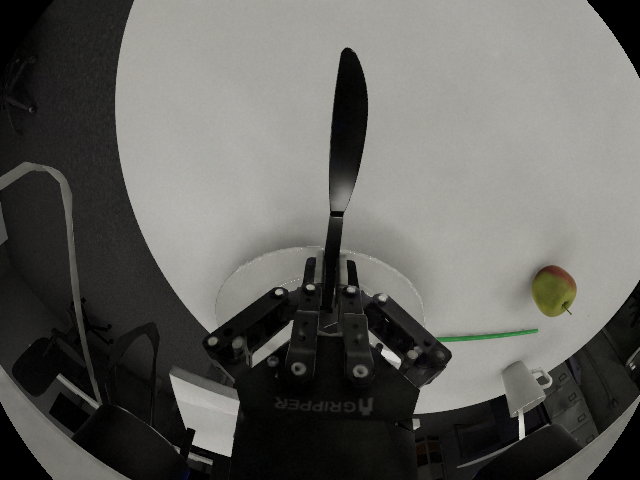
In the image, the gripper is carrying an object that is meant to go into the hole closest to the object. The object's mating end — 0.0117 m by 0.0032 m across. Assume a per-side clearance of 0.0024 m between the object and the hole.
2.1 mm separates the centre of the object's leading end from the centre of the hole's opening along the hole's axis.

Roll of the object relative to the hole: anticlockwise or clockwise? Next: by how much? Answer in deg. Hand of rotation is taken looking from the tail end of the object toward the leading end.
Anticlockwise, 1°

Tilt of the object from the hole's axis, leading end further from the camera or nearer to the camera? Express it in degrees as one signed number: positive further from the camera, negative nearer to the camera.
14

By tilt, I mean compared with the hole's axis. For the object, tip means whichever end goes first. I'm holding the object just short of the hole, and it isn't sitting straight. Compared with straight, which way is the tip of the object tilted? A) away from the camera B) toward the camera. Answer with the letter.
A
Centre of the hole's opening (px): [324, 309]
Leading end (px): [324, 308]
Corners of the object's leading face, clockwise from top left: [318, 307], [330, 307], [330, 310], [318, 310]
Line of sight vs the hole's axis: 44°
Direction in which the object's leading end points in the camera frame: [-0.05, 0.71, 0.70]
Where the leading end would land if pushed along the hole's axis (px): [324, 310]
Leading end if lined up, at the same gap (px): [324, 308]
